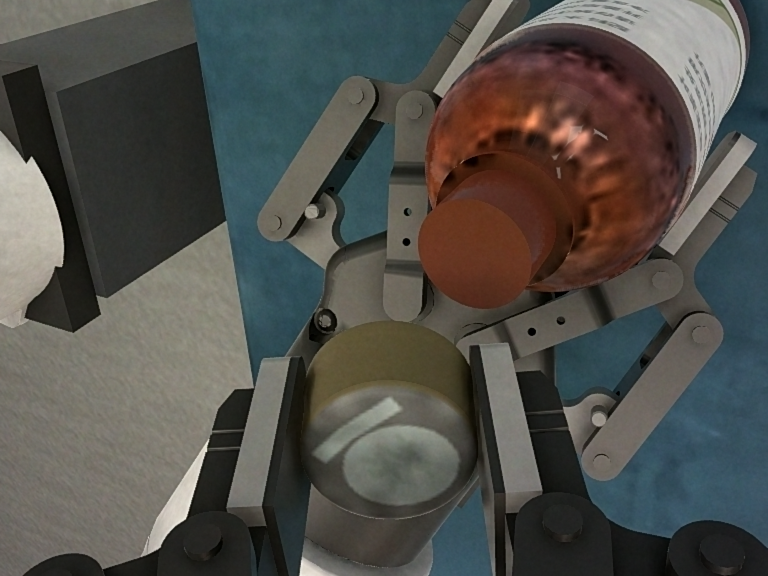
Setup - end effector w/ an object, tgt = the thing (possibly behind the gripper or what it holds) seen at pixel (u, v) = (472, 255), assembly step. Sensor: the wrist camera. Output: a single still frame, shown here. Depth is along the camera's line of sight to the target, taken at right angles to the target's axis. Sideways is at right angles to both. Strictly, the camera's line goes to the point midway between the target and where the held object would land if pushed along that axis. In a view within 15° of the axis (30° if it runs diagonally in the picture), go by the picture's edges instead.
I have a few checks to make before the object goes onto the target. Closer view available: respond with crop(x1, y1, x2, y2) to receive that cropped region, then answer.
crop(220, 150, 610, 540)
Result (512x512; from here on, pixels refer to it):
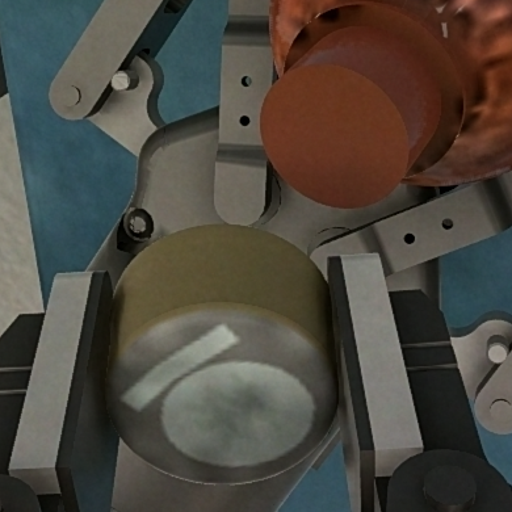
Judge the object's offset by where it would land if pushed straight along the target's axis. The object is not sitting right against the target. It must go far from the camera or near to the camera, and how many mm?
Near to the camera, by 10.9 mm.
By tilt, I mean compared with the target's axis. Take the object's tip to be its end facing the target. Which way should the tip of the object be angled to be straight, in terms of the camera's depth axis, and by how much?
Toward the camera, 15°
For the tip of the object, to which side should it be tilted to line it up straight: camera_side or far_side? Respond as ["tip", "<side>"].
["tip", "camera_side"]
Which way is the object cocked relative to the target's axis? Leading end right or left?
Left
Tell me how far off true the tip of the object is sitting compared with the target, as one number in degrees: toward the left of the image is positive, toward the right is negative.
22°
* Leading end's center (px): [222, 316]
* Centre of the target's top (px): [332, 138]
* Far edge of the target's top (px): [291, 187]
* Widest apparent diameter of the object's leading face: 223 px
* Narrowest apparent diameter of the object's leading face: 178 px
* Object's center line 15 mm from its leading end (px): [221, 389]
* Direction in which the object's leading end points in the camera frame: [0.02, -0.50, 0.86]
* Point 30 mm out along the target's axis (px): [247, 233]
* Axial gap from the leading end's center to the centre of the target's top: 34.2 mm
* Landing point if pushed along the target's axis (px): [318, 199]
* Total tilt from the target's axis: 27 degrees
